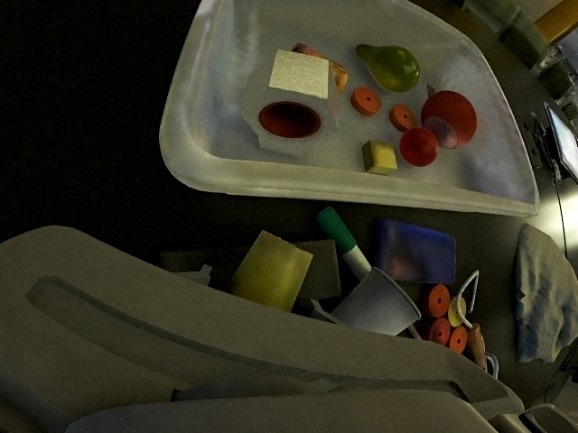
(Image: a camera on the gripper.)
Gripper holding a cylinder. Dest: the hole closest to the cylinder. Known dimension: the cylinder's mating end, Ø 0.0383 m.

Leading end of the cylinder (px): [287, 242]
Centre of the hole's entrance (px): [289, 121]
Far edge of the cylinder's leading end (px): [288, 242]
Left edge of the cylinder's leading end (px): [262, 229]
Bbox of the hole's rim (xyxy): [262, 103, 316, 136]
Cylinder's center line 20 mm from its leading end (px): [272, 273]
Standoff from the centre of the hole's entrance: 86 mm
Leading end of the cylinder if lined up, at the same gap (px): [274, 242]
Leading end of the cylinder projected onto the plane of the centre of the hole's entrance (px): [301, 117]
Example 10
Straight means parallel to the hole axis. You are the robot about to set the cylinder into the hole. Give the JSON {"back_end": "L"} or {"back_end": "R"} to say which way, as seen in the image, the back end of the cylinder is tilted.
{"back_end": "L"}
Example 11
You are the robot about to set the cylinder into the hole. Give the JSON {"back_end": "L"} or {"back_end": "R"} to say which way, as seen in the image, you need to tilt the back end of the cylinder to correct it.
{"back_end": "R"}
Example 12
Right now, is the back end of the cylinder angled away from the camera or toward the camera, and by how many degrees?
Away from the camera, 11.1 degrees
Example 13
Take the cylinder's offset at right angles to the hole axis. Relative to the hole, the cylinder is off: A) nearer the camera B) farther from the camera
A
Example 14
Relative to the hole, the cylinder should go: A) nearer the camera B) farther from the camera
B
